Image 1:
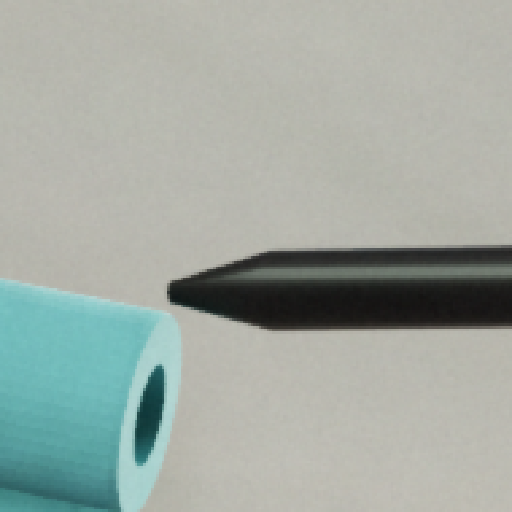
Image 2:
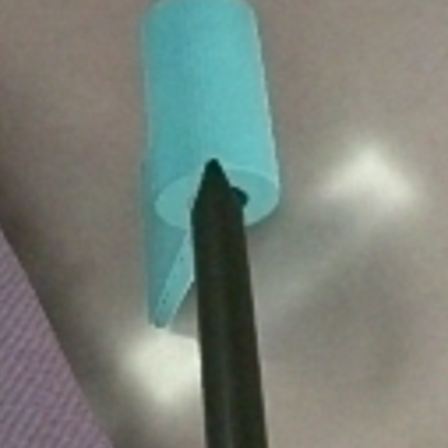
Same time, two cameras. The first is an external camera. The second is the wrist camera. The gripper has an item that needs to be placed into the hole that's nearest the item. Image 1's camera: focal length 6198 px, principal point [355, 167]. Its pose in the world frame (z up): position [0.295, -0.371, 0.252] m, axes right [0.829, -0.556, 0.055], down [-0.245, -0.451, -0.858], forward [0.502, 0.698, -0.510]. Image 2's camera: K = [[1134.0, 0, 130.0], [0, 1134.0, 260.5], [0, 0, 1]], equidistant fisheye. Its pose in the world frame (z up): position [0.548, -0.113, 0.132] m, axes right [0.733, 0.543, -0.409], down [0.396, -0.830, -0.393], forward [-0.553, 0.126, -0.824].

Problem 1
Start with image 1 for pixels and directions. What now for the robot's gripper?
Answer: Tilt the item's back end 11.8 deg toward the bottom of the picture and 4.0 deg away from the viewer, pivoting on its leading end. Shift the item 8 mm toward the bottom of the picture and 2 mm away from the viewer. Then push it straight in.
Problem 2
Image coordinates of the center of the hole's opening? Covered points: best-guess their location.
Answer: [149, 415]
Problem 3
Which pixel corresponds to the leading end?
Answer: [170, 292]
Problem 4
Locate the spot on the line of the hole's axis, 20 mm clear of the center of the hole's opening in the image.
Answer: [442, 476]
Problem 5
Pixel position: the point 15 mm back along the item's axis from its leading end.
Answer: [392, 288]
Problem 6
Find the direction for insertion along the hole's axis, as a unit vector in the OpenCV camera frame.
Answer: [-0.96, -0.19, 0.21]
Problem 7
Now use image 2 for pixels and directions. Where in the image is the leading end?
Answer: [212, 163]
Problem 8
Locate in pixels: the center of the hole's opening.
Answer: [217, 201]
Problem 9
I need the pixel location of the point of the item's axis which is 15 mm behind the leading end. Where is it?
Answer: [223, 279]
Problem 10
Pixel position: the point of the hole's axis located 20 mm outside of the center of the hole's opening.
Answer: [234, 373]
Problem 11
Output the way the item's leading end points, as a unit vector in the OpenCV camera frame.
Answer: [-0.02, -0.78, 0.63]
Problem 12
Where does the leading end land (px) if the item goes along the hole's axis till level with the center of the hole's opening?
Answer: [212, 161]
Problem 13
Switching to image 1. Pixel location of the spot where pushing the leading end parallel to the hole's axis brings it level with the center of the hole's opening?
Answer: [166, 291]
